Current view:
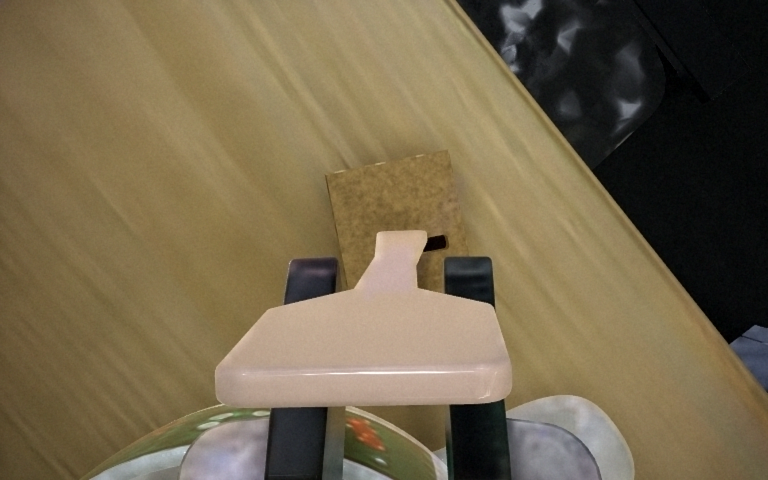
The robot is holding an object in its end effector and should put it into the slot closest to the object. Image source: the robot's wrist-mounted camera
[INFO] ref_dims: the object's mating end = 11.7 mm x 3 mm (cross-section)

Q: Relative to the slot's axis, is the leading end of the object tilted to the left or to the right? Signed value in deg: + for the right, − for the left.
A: +1

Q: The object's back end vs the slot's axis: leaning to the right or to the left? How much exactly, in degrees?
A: 1° left

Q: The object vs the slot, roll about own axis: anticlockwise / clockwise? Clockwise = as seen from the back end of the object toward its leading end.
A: Clockwise

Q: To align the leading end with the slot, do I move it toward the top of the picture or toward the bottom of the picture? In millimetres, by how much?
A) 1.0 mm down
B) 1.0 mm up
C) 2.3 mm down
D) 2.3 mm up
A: C

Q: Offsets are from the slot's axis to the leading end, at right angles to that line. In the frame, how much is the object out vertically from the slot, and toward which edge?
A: 2.3 mm, toward the top edge

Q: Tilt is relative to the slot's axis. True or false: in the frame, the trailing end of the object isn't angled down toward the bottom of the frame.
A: False

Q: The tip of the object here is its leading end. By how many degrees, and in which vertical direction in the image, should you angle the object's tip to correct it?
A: 4° down

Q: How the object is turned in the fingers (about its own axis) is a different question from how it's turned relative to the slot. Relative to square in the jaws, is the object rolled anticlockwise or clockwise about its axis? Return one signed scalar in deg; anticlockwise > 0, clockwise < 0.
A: +1

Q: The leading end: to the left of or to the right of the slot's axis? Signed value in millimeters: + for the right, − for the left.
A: -5.1

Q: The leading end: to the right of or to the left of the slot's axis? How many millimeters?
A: 5.1 mm left

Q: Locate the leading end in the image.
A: x=402, y=236

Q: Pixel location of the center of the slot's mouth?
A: x=423, y=246

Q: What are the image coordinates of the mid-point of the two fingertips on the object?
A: x=394, y=294

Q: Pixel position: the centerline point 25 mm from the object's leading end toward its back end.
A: x=399, y=245

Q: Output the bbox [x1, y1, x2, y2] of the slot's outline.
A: [397, 234, 448, 257]

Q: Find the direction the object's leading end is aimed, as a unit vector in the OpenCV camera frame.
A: [0.04, -0.08, 1.00]

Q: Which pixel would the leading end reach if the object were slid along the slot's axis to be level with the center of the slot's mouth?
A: x=402, y=236

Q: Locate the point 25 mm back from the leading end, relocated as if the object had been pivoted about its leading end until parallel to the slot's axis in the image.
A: x=401, y=237

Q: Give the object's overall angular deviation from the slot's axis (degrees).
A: 4
